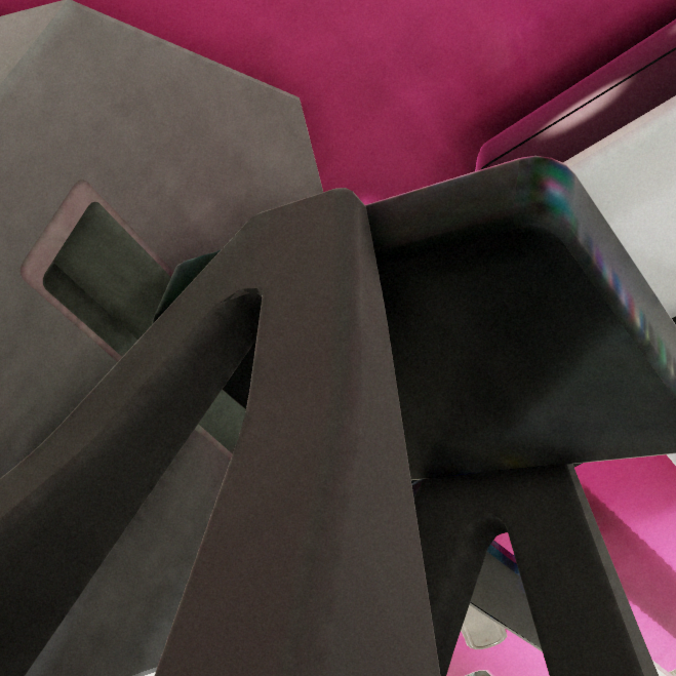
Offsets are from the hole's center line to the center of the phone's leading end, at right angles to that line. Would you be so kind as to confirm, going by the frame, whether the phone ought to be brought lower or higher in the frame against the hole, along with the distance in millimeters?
Higher, 4.7 mm

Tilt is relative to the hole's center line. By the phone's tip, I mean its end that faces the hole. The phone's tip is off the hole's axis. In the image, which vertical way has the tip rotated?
Down

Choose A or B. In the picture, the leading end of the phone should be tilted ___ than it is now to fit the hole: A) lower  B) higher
B

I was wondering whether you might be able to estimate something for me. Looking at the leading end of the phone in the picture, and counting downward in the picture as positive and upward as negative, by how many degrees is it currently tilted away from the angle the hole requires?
+11.3°

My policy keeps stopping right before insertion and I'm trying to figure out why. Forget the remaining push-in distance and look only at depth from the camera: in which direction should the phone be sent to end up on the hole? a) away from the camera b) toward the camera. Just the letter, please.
b
